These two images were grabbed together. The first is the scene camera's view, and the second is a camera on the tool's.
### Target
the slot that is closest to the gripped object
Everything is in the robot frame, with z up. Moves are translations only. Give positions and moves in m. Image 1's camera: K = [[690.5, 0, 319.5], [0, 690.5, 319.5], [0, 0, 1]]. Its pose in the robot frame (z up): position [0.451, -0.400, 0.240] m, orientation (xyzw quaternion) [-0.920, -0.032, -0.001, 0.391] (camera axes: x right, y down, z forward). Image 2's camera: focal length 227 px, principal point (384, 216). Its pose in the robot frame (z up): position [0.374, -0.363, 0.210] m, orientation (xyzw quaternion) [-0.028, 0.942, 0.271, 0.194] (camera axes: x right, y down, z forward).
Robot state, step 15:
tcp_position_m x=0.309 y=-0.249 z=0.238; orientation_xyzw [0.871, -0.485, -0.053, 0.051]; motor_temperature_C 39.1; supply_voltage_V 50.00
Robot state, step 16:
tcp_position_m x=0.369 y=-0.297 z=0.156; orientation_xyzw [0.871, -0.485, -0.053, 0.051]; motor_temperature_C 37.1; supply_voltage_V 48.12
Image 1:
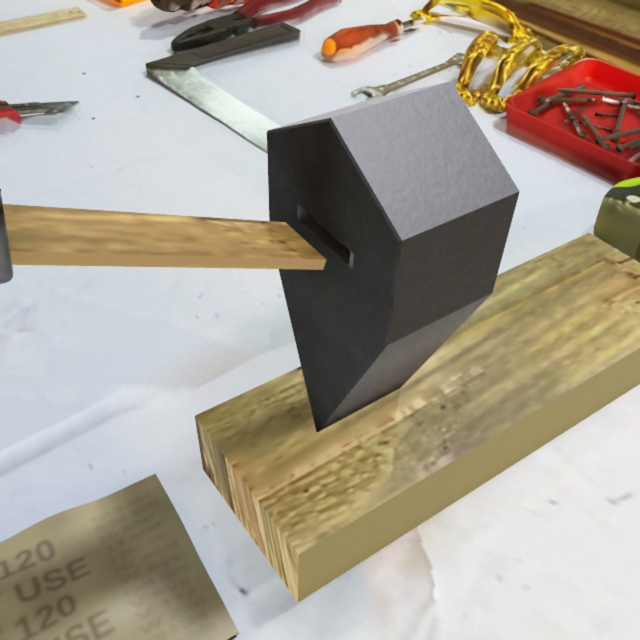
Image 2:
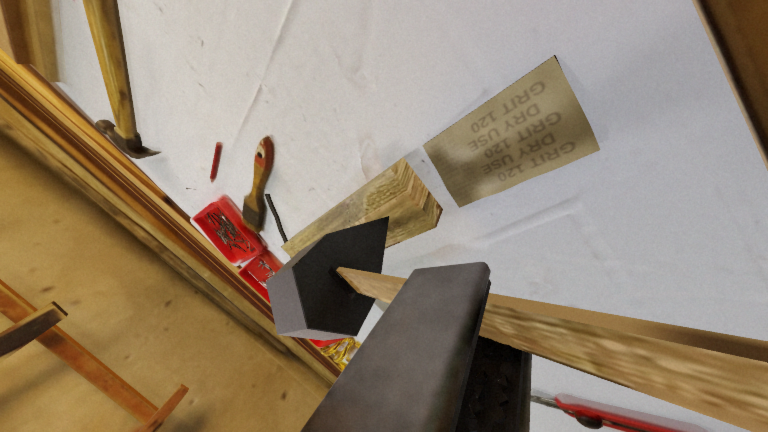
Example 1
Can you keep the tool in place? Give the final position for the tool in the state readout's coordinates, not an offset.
x=0.369 y=-0.297 z=0.156
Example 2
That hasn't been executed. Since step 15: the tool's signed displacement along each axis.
x=0.060 y=-0.048 z=-0.082
